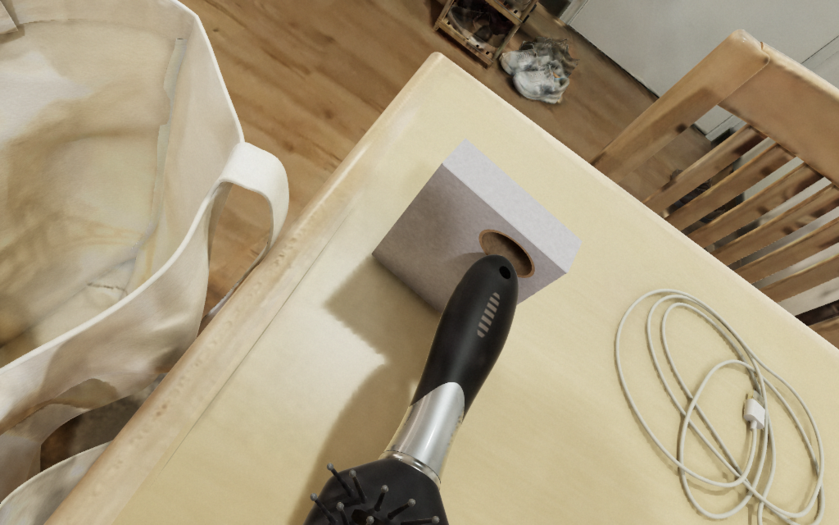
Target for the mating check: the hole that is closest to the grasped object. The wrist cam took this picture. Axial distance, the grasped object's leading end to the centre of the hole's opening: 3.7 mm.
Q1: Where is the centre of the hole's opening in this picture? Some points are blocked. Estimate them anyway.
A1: [506, 254]

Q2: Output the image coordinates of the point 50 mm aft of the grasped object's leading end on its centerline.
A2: [470, 338]

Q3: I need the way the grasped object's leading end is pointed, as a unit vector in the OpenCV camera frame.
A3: [0.39, -0.65, 0.65]

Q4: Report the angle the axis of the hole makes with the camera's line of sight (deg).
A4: 45°

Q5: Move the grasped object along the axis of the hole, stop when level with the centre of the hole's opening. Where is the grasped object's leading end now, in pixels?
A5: [506, 254]

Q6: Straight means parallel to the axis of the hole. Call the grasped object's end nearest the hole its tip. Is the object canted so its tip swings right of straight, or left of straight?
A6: Left

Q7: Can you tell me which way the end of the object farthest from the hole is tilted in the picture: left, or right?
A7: Right
